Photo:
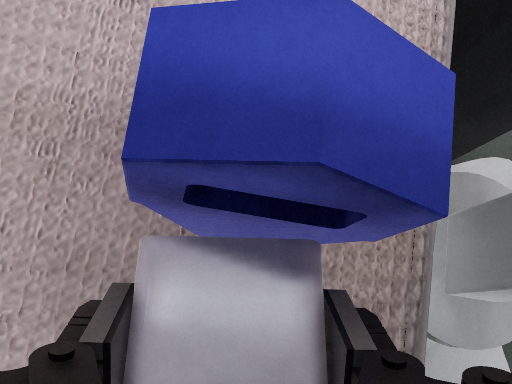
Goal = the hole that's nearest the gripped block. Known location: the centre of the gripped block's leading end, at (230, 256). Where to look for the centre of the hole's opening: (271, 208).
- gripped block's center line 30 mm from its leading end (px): (227, 363)
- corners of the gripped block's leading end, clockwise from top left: (137, 234), (323, 239), (310, 274), (149, 270)
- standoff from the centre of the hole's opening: 14.8 mm
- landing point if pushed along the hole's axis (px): (237, 206)
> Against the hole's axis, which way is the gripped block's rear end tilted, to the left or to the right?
right
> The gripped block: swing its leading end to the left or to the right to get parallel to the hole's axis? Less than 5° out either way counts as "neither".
right
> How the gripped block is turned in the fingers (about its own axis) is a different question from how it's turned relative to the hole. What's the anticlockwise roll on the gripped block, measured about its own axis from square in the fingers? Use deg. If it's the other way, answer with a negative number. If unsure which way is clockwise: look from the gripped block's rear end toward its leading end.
1
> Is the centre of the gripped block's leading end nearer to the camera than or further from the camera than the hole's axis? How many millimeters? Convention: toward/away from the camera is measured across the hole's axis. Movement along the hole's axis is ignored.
further, 3.0 mm
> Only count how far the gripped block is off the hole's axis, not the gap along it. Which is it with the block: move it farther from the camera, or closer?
Move it closer to the camera, 3.0 mm.
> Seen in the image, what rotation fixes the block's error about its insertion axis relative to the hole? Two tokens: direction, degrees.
clockwise 9
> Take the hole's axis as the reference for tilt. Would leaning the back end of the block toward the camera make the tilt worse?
Yes
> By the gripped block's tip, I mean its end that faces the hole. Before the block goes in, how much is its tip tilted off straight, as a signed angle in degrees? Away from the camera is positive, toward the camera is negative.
+15°
